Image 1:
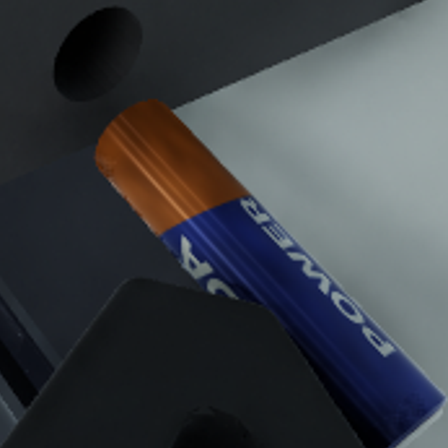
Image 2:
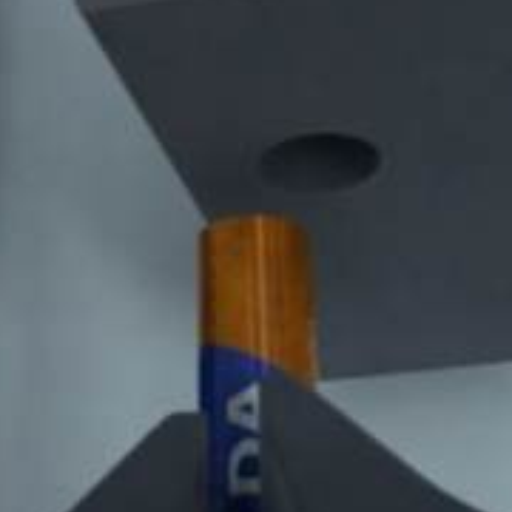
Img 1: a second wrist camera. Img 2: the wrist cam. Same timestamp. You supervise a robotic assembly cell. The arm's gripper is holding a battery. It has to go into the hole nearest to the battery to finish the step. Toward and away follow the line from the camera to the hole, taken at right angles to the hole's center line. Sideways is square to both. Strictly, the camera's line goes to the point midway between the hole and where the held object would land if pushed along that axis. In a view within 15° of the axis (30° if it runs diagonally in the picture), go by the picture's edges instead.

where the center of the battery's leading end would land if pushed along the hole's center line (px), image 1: (99, 102)
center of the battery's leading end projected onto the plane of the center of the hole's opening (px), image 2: (250, 176)
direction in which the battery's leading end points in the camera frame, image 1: [-0.61, -0.71, 0.35]
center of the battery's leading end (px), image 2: (252, 225)
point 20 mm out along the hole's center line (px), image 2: (334, 372)
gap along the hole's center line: 5 mm
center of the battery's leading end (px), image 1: (125, 130)
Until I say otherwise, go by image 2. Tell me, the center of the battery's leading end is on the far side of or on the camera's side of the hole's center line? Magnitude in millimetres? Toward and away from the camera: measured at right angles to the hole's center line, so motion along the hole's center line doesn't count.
2 mm to the far side
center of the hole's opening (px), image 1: (99, 56)
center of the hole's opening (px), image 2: (318, 164)
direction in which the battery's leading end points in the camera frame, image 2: [-0.02, -0.89, 0.45]
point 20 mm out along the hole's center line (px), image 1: (216, 177)
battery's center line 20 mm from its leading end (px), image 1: (238, 253)
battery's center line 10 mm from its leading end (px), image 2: (256, 328)
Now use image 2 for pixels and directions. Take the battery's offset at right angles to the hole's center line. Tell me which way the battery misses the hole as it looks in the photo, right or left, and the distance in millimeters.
Left, 6 millimeters
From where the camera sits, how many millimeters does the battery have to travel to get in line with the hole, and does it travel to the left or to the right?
6 mm, to the right
